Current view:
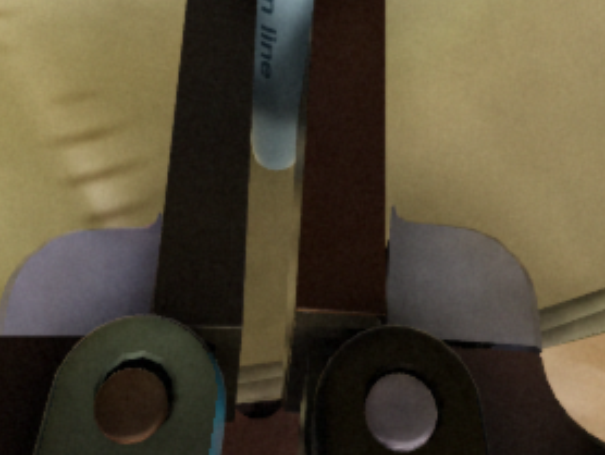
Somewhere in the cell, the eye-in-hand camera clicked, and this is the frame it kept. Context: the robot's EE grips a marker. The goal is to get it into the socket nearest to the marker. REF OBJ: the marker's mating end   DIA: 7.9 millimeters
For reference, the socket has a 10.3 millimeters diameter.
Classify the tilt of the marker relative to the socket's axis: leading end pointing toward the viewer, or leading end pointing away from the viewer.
toward
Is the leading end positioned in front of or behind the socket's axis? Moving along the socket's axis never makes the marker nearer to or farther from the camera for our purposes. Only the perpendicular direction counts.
behind
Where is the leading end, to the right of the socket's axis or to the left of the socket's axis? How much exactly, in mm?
left, 0.6 mm
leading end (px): x=276, y=154
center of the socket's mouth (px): x=258, y=387
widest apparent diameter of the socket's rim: 61 px
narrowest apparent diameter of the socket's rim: 58 px
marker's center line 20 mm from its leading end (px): x=283, y=49
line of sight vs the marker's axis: 34°
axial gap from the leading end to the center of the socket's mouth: 73.5 mm
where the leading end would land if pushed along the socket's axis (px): x=256, y=374
